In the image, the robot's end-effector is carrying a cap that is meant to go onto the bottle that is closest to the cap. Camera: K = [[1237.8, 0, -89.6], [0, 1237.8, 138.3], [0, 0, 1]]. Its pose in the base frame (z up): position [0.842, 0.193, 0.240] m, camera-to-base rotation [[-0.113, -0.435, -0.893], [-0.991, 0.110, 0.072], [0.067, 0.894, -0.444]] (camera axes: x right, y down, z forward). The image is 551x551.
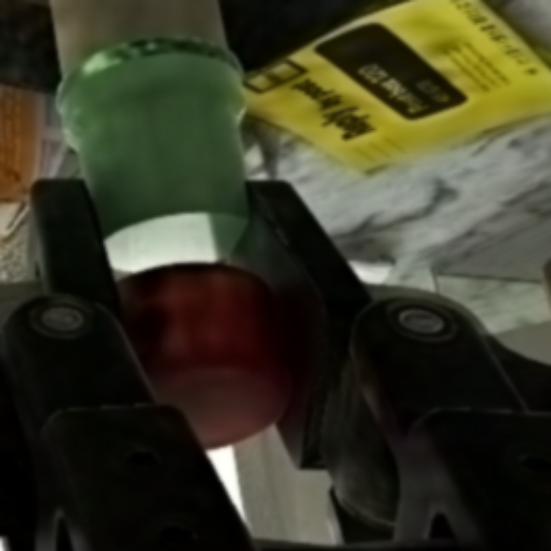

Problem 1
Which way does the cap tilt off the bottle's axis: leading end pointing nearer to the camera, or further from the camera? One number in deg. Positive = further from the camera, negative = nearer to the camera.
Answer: +15
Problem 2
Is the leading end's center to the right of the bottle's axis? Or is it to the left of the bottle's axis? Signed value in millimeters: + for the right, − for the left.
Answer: -1.4
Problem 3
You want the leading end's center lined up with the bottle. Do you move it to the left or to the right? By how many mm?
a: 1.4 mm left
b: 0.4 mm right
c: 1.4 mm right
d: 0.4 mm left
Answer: c
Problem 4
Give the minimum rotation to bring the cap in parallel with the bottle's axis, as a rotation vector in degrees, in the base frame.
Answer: [1, -15, 0]
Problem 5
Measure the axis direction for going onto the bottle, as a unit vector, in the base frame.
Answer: [0.00, 0.00, -1.00]
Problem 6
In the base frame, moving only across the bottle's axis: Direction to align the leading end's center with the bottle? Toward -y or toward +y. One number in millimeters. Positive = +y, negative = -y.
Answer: -2.6
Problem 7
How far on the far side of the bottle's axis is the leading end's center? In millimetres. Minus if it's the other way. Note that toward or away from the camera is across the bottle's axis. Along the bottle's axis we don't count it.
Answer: -8.8
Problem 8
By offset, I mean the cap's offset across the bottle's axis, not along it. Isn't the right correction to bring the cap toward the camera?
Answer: No
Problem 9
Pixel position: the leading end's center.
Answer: [176, 315]
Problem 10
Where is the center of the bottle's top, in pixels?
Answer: [175, 244]
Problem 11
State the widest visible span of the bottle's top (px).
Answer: 164 px
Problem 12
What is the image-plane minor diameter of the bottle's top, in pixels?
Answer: 56 px
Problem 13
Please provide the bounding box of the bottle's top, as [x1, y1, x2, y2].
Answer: [95, 212, 257, 272]
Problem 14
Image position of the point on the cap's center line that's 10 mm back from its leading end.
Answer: [189, 386]
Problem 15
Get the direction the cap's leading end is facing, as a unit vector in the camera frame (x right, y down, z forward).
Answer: [-0.01, -0.76, 0.65]
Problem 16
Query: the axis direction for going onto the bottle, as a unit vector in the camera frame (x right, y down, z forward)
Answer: [-0.07, -0.89, 0.44]
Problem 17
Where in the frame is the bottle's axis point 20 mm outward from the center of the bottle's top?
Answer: [201, 390]
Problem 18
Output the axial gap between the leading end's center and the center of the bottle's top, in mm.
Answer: 12.4 mm
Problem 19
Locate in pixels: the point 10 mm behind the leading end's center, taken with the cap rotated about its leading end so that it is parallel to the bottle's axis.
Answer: [189, 394]
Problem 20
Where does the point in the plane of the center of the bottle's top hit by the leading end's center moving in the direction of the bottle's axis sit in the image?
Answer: [160, 222]
